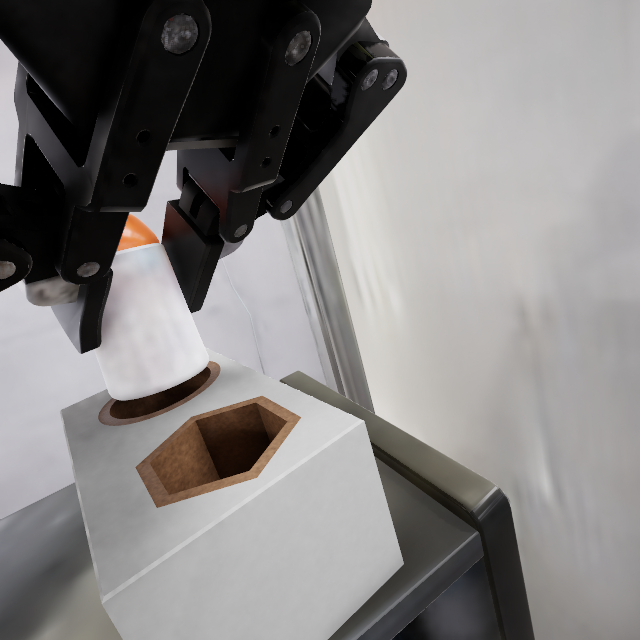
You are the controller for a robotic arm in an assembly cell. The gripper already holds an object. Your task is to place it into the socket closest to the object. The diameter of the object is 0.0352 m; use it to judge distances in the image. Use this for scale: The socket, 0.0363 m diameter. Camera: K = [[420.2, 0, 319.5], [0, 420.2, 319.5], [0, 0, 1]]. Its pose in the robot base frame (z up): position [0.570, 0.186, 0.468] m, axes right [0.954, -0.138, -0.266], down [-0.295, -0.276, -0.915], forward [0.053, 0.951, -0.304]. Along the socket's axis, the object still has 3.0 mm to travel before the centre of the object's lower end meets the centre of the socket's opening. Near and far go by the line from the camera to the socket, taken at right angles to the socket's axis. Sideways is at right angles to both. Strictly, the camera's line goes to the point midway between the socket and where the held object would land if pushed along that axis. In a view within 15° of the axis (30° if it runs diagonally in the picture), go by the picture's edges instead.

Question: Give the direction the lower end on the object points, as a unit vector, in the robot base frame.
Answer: [-0.01, -0.10, -1.00]

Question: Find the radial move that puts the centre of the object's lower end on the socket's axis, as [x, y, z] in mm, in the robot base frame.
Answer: [-1.5, -0.9, 0.0]

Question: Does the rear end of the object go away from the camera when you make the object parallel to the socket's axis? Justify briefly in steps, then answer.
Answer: If it were straight, the object would be seen about 72° from end-on
It's seen about 77° from end-on
Its rear end leans 77 - 72 = 5° away from the camera, so its lower end points toward the camera
Answer: no

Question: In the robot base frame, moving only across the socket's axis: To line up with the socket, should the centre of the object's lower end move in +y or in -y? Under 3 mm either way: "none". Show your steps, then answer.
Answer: Move right ≈ -1.7 mm, along [0.94, 0.34, 0.00]
Move away from the camera ≈ -0.3 mm, along [-0.34, 0.94, 0.00]
y: -1.7 × 0.34 + -0.3 × 0.94 = -0.9 mm
Answer: none

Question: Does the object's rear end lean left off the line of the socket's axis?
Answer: no

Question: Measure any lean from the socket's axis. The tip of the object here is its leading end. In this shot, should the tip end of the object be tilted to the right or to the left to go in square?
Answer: It should be tilted to the right.

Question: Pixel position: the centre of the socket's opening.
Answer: (161, 389)

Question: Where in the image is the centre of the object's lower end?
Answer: (163, 379)

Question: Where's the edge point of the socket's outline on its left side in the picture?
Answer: (109, 412)

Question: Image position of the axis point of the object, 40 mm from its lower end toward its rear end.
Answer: (122, 273)

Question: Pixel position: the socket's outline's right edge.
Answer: (209, 368)

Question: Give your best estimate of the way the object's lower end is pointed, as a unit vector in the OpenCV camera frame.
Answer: [0.27, 0.94, 0.21]

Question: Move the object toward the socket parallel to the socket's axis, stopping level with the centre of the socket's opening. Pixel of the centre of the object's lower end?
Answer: (166, 387)

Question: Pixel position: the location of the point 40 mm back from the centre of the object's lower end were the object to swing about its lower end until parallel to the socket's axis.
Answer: (117, 274)
